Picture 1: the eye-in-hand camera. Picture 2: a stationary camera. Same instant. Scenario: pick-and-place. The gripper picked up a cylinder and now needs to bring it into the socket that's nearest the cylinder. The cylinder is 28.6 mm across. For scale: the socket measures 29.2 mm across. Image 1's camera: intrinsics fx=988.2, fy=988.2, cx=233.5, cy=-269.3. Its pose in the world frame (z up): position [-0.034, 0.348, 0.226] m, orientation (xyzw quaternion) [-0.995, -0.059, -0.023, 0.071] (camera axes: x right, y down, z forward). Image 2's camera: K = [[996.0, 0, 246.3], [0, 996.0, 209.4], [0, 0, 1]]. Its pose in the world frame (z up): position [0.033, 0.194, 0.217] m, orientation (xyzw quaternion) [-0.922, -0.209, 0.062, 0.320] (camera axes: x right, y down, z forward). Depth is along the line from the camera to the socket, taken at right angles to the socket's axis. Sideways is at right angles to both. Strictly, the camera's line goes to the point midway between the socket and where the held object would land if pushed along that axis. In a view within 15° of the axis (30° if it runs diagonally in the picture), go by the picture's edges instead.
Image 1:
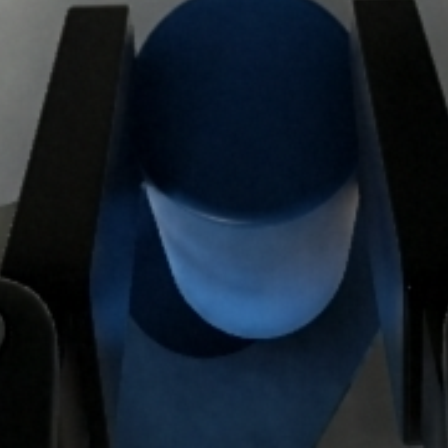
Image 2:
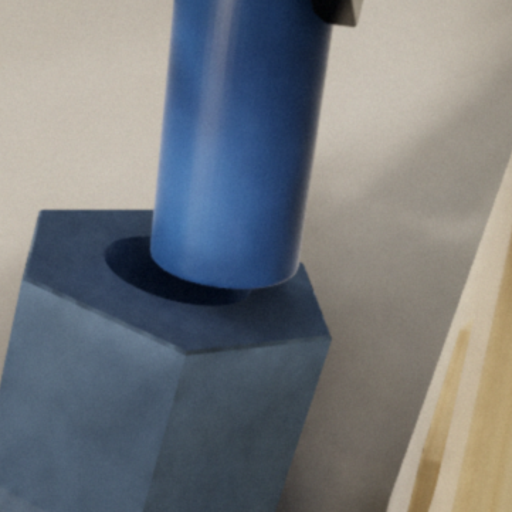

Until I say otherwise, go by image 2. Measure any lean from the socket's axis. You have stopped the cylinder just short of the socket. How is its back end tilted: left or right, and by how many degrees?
Left, 8°
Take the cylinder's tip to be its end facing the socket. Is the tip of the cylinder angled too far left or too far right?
Too far right
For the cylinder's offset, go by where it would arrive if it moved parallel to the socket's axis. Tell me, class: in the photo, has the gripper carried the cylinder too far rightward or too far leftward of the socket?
It has carried it too far rightward.
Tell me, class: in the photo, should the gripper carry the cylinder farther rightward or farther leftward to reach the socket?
It should carry it farther leftward.
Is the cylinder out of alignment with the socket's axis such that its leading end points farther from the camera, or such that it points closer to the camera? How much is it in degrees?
closer, 1°
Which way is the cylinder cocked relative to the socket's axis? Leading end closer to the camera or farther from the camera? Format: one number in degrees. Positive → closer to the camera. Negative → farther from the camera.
1
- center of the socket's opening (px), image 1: (205, 251)
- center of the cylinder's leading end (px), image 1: (257, 236)
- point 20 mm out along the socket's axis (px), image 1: (217, 211)
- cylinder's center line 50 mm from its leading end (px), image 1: (250, 116)
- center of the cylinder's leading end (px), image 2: (224, 261)
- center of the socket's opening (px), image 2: (178, 269)
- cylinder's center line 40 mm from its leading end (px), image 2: (248, 54)
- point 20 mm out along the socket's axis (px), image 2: (203, 173)
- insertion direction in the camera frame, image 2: [-0.26, 0.91, 0.32]
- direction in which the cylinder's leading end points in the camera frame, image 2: [-0.12, 0.94, 0.31]
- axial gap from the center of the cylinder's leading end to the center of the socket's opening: 4 mm
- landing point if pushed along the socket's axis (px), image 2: (218, 281)
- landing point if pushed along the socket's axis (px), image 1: (254, 244)
